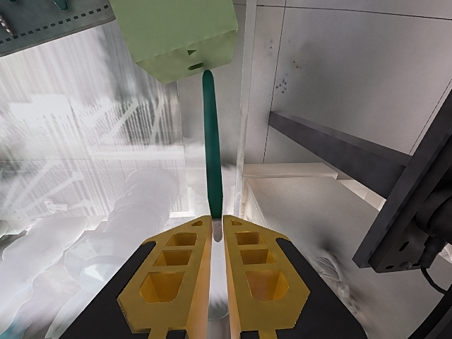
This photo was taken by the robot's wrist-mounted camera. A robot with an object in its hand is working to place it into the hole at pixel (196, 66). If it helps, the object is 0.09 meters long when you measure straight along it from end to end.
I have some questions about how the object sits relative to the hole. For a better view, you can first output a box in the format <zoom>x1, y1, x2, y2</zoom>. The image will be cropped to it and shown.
<zoom>150, 50, 260, 160</zoom>
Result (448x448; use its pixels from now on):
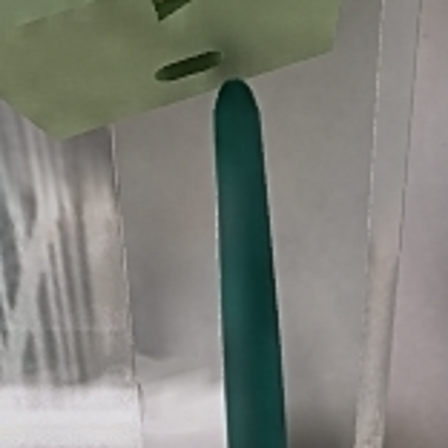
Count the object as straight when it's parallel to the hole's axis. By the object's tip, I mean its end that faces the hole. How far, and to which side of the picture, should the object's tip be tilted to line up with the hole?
14° to the left
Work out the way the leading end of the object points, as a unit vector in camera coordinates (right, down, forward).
[-0.05, -0.97, -0.24]
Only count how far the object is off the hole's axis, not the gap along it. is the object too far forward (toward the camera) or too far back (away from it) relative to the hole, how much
too far back, 3 mm
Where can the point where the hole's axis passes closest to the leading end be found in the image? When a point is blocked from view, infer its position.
(195, 83)
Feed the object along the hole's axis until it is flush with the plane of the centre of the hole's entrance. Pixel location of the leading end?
(229, 65)
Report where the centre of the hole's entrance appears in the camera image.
(189, 66)
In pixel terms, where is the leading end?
(234, 82)
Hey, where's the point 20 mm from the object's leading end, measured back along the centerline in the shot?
(246, 268)
